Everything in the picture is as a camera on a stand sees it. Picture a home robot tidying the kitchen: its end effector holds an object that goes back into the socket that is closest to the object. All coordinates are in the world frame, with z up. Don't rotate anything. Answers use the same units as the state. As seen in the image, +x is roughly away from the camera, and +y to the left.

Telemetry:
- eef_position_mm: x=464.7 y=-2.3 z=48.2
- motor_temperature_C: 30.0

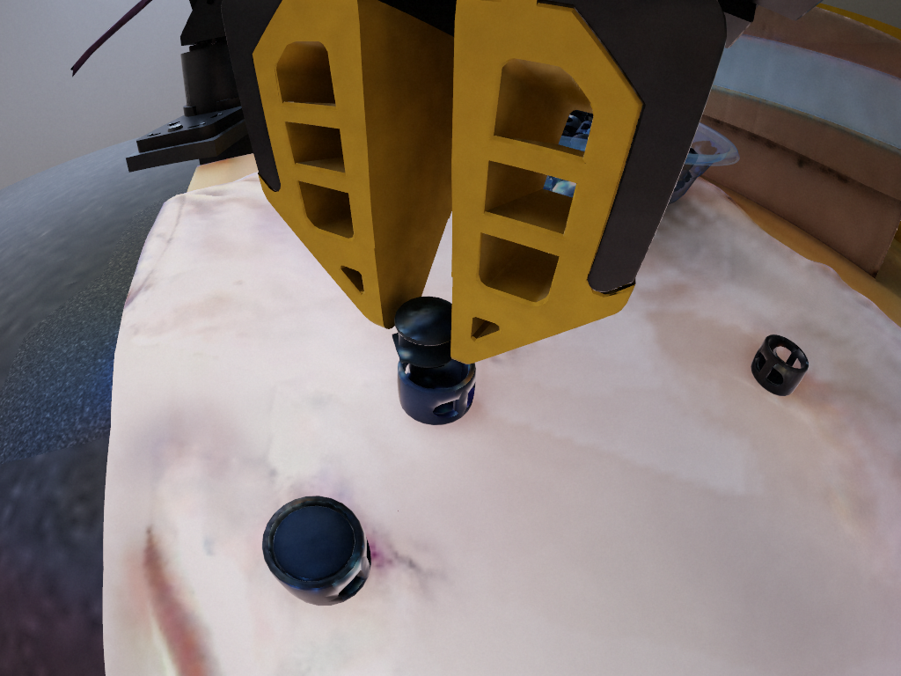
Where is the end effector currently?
x=464.7 y=-2.3 z=48.2
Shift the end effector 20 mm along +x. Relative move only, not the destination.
x=20.0 y=0.0 z=0.0
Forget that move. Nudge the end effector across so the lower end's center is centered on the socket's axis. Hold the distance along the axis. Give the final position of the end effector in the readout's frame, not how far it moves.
x=462.2 y=-4.4 z=48.2
